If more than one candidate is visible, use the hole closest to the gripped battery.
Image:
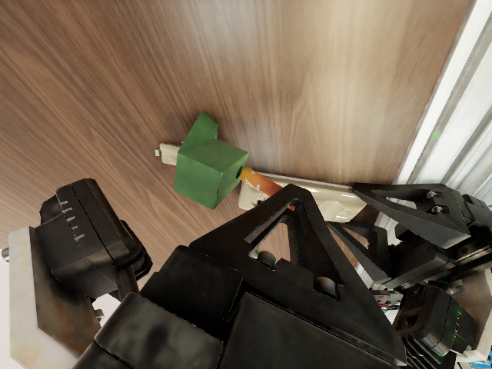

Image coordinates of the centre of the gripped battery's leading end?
(243, 172)

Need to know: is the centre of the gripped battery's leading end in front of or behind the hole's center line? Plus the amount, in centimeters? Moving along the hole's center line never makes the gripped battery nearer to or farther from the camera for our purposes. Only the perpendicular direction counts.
Can't tell exactly from this view: somewhere between 1.00 cm in front and 0.30 cm behind. I'd look again from closer, or from another side.

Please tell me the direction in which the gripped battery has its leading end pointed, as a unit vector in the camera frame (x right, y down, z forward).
[-0.82, -0.49, 0.29]

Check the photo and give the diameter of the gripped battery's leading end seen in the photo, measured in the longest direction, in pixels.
14 px

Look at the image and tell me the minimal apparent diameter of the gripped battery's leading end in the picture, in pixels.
5 px

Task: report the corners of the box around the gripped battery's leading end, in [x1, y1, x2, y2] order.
[239, 166, 247, 179]

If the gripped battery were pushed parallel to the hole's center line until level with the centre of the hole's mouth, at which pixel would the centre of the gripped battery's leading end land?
(238, 170)

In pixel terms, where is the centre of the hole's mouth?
(239, 172)

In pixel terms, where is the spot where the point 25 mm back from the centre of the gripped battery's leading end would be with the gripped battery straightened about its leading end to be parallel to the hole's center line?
(275, 187)

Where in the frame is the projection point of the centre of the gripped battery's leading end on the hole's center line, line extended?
(243, 174)

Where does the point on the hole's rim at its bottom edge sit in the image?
(236, 179)

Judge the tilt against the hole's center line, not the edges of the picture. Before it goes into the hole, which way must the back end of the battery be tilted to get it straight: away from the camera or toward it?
The back end must be tilted 7° away from the camera.

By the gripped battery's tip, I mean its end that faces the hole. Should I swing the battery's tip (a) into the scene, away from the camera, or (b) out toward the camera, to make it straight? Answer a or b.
b
